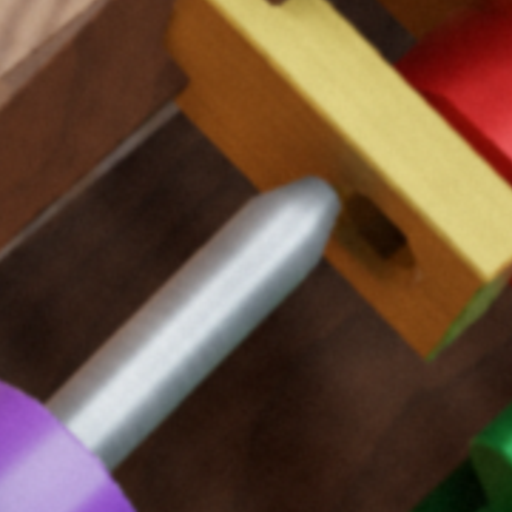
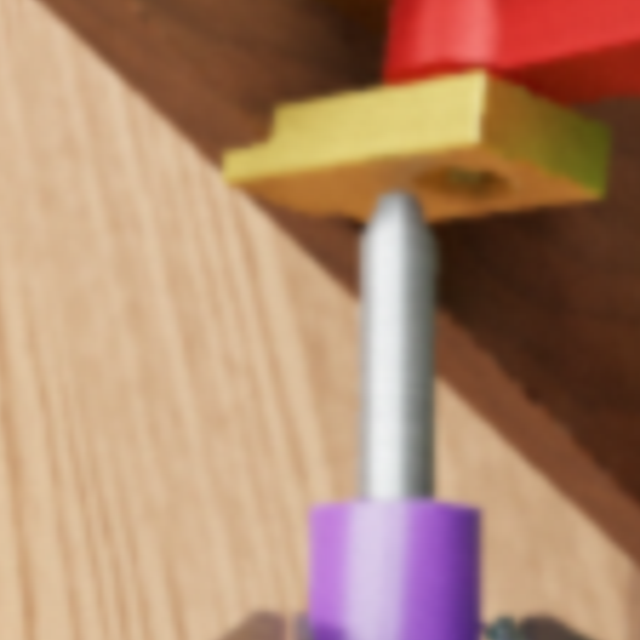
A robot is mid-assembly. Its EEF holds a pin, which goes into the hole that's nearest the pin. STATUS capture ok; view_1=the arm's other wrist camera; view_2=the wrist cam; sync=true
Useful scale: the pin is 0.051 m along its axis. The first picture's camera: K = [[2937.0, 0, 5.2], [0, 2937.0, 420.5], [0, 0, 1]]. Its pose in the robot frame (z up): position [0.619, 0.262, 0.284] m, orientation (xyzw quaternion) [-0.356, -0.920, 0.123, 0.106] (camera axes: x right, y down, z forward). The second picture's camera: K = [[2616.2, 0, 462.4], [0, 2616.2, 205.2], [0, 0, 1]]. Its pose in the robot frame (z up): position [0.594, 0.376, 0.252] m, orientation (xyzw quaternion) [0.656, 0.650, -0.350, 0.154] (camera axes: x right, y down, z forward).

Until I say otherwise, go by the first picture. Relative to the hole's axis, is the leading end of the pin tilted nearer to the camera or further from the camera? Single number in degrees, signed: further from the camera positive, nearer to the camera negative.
-3.6
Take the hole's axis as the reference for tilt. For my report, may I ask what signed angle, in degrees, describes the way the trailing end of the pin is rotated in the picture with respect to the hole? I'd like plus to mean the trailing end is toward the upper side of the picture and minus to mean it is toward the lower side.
-3.5°
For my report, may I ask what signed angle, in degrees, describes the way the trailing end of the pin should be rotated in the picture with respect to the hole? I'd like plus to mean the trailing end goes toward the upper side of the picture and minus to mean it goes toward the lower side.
+3.5°
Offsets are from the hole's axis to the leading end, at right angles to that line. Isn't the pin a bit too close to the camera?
Yes
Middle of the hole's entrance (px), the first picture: (372, 238)
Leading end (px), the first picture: (326, 190)
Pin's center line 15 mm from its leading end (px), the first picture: (168, 346)
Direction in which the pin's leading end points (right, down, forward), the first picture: [0.69, -0.69, 0.22]
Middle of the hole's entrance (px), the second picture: (466, 182)
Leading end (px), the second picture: (399, 194)
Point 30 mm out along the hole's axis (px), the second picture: (430, 561)
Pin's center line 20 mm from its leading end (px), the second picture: (396, 445)
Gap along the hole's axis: 1 mm
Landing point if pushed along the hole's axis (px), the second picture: (400, 177)
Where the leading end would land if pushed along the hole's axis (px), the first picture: (340, 177)
